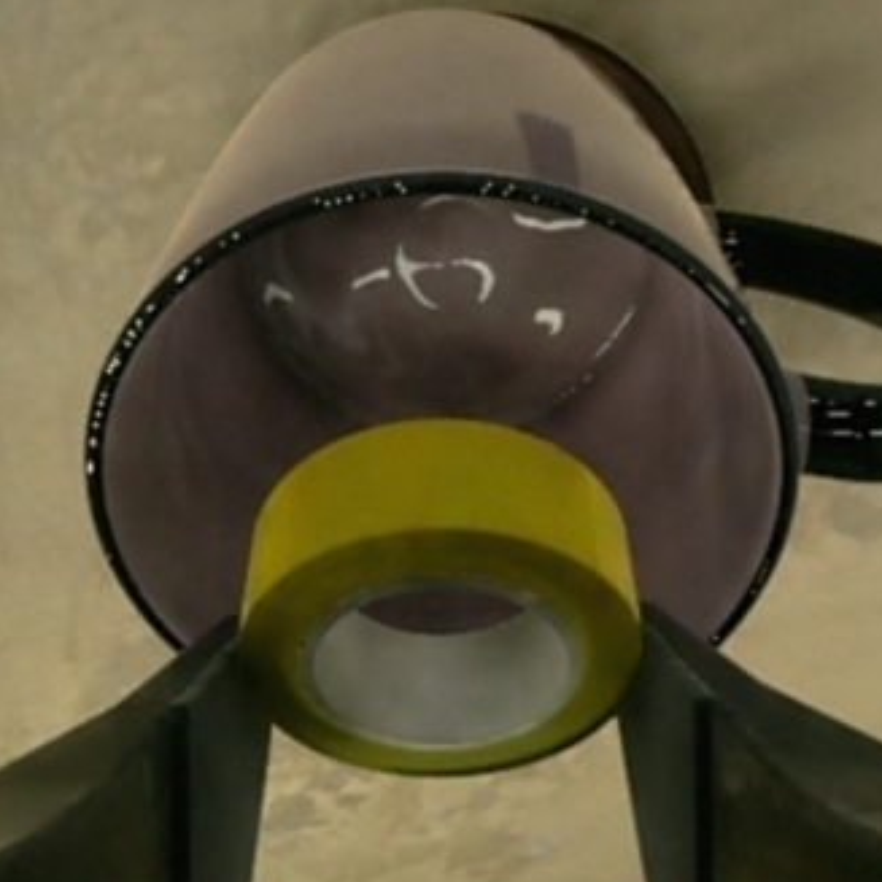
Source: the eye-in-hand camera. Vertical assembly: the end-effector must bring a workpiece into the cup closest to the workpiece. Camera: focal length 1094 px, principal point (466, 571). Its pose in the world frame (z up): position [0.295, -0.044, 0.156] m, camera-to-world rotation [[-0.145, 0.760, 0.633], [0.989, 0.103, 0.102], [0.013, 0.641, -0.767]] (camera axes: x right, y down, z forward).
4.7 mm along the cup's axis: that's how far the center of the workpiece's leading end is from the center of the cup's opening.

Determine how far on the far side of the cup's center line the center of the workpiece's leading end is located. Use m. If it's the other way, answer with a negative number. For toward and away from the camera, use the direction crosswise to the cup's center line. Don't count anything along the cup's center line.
0.0035
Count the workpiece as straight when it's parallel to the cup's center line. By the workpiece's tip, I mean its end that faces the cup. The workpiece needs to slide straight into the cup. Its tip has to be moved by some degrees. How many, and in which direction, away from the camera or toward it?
8 degrees, away from the camera.
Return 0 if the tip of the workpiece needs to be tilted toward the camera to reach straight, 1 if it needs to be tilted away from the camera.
1
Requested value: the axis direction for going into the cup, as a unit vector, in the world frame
[0.00, 0.00, -1.00]
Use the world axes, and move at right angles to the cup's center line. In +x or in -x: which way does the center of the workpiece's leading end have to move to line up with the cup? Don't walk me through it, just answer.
-x
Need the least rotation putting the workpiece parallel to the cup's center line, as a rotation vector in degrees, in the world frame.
[2, -7, 0]
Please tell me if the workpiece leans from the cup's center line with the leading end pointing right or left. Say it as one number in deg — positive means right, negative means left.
-1
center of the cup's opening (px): (444, 517)
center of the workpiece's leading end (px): (440, 561)
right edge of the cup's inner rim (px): (773, 520)
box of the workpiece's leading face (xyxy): [253, 418, 626, 673]
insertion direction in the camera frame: [-0.01, -0.64, 0.77]
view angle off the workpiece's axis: 47 degrees
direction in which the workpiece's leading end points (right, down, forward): [-0.02, -0.74, 0.68]
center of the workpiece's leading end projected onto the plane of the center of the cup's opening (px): (441, 539)
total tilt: 8 degrees
